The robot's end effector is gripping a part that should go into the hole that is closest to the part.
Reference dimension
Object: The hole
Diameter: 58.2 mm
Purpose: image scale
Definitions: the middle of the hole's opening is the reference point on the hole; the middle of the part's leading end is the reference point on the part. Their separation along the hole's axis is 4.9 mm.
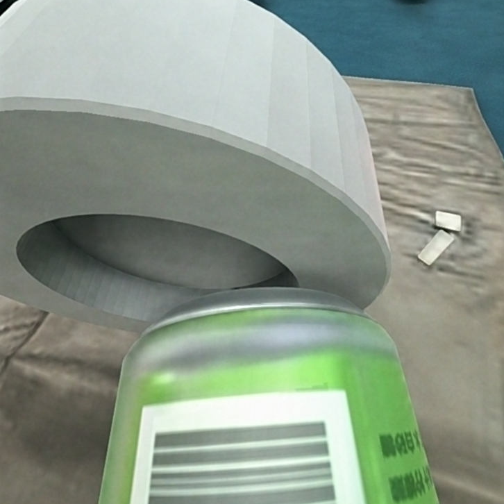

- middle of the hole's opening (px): (171, 290)
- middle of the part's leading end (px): (259, 325)
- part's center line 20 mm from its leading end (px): (264, 422)
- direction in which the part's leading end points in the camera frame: [-0.06, -0.86, 0.51]
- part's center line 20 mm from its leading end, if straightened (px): (254, 422)
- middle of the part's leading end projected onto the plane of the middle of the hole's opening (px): (260, 305)

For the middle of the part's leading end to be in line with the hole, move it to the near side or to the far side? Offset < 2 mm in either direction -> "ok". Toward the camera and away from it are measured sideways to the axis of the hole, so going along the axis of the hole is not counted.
near side

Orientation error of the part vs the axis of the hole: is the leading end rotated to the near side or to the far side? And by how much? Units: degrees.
2° to the far side

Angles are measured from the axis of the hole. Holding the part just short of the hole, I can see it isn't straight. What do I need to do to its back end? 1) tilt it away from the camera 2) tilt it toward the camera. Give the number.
1

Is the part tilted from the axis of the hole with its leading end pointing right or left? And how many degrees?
6° left

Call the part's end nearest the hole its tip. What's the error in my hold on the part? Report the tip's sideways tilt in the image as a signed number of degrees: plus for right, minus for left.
-6°
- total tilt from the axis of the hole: 6°
